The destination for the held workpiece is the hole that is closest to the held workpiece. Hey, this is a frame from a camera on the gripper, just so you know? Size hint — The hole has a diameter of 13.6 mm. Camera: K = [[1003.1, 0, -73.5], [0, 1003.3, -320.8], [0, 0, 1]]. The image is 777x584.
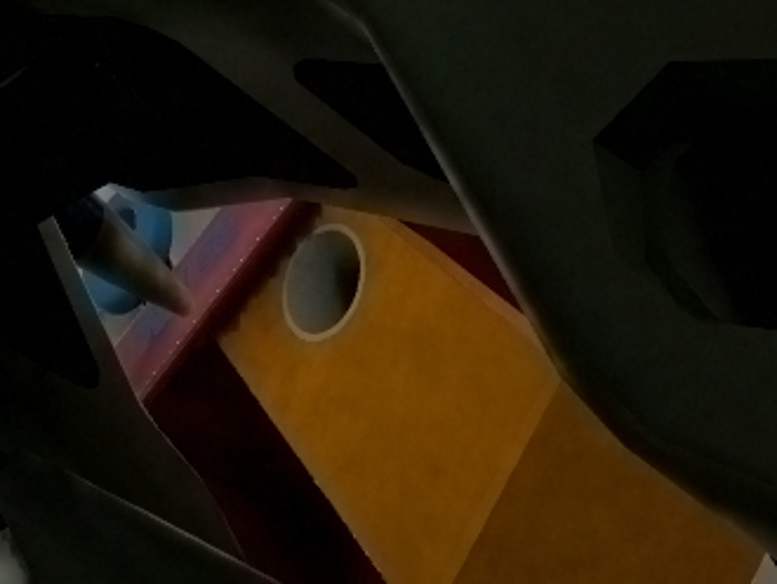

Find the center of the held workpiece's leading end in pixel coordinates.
(188, 307)
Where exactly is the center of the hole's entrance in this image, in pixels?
(322, 280)
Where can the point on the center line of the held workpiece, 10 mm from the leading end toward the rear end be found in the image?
(131, 263)
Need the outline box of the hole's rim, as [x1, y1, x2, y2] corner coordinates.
[286, 229, 360, 333]
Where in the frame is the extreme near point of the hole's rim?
(354, 299)
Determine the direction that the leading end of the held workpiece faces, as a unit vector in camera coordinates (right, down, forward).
[0.75, 0.64, 0.18]
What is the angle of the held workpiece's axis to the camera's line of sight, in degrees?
50°
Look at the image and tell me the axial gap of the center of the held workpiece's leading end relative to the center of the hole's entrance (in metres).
0.019 m
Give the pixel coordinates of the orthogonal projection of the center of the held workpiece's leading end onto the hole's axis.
(208, 202)
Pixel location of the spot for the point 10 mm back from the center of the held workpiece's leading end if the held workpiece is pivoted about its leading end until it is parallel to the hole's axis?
(124, 263)
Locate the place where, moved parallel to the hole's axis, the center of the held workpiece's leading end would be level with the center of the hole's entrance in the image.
(310, 389)
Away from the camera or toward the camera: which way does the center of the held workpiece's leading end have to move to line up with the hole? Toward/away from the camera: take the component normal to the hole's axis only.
away
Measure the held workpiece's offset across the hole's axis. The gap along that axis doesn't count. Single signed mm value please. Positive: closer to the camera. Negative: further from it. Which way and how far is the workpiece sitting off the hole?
6
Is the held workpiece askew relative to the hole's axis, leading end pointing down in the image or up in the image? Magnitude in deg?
down, 3°
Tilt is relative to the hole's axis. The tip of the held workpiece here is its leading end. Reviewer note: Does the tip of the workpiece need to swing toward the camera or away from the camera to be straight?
The tip needs to swing 8° toward the camera.
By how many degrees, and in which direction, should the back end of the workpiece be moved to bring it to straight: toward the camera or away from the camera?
8°, away from the camera
